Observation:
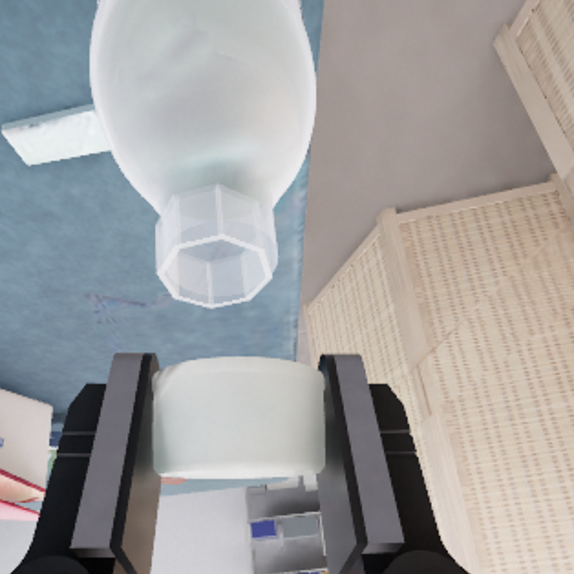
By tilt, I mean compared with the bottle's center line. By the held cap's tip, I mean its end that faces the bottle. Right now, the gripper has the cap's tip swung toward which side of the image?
Right
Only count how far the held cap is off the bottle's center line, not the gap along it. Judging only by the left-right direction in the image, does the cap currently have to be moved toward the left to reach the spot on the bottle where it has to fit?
Yes
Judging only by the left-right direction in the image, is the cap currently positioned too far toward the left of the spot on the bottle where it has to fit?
No
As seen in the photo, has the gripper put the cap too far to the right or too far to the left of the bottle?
It has put it too far to the right.
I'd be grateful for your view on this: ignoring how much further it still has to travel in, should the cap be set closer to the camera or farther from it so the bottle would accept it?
farther
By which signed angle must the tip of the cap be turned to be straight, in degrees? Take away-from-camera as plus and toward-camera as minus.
+9°
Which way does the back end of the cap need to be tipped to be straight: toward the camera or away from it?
The back end needs to be tipped toward the camera.
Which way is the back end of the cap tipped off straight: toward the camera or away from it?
The back end is tipped away from the camera.
